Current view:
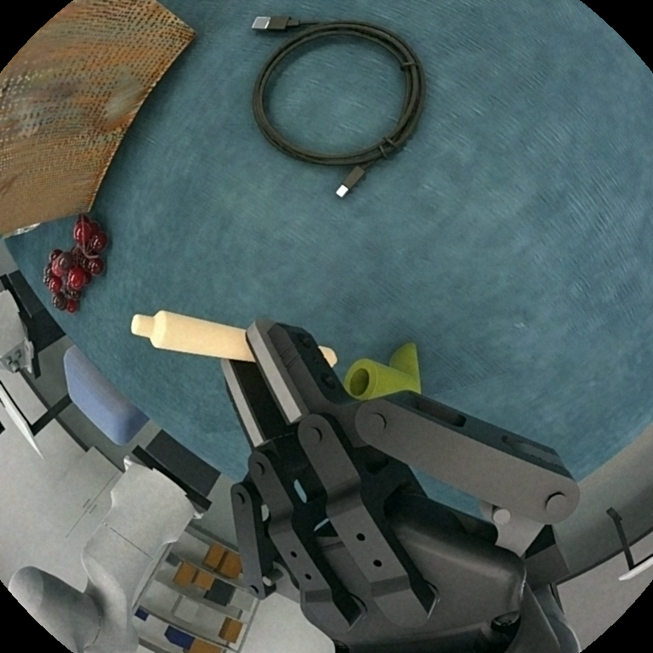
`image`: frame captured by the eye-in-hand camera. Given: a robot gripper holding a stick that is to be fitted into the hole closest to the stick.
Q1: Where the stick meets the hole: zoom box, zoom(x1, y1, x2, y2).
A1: zoom(290, 330, 390, 430)
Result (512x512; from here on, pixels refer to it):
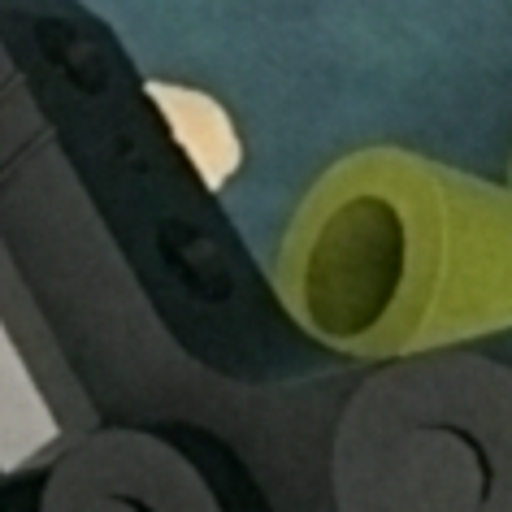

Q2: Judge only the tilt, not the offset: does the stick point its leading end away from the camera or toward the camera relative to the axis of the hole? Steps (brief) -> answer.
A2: If it were straight, the stick would be seen about 57° from end-on
It's seen about 35° from end-on
Its back end leans 57 - 35 = 22° toward the camera, so its leading end points away from the camera
Answer: away

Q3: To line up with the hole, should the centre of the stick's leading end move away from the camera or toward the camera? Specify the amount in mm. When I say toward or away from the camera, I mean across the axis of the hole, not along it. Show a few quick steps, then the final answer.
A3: Leading end at (225, 154), hole at (353, 266)
Gap along the axis ≈ 17.0 mm
Pushed straight in, it lands at (349, 198)
Its miss has a component of 25.5 px away from the camera
Scale that way ≈ 5.92 px/mm
Offset = 25.5 / 5.92 = 4.3 mm
Answer: toward, 4.3 mm

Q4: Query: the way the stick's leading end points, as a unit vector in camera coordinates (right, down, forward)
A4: [0.58, 0.18, 0.79]

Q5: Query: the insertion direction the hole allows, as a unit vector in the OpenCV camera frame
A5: [0.80, 0.35, 0.49]
